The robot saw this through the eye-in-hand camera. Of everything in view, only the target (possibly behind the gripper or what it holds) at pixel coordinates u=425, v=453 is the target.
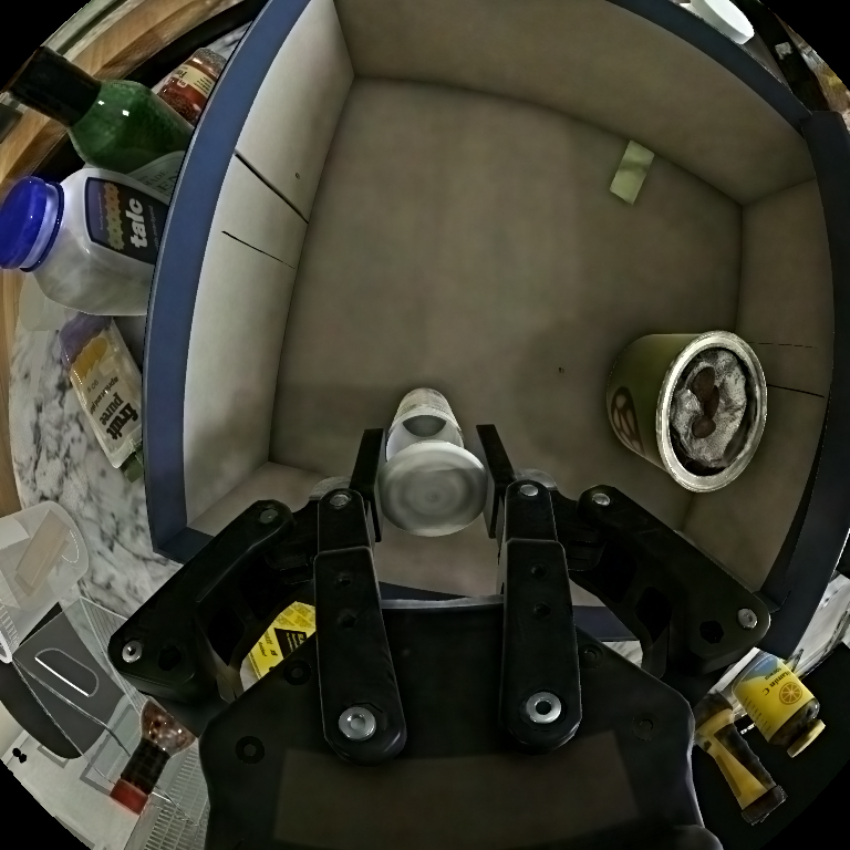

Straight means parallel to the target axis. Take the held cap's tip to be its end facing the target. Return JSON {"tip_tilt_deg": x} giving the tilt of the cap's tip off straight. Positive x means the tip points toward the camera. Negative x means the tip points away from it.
{"tip_tilt_deg": 15}

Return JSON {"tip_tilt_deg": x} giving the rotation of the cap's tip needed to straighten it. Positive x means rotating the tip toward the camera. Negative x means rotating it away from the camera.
{"tip_tilt_deg": -15}

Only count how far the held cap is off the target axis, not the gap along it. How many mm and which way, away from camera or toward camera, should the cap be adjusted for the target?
4 mm toward the camera.

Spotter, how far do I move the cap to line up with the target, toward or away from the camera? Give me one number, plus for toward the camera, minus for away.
+4 mm

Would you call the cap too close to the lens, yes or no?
No

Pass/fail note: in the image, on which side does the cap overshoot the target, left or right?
Right

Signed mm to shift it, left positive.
2 mm
